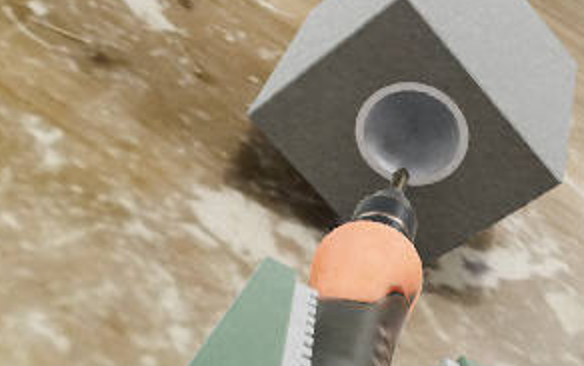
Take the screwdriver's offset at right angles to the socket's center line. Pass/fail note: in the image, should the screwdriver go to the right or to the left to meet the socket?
To the left
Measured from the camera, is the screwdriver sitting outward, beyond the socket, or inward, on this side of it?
Inward
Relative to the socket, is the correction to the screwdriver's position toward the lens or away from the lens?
Away from the lens
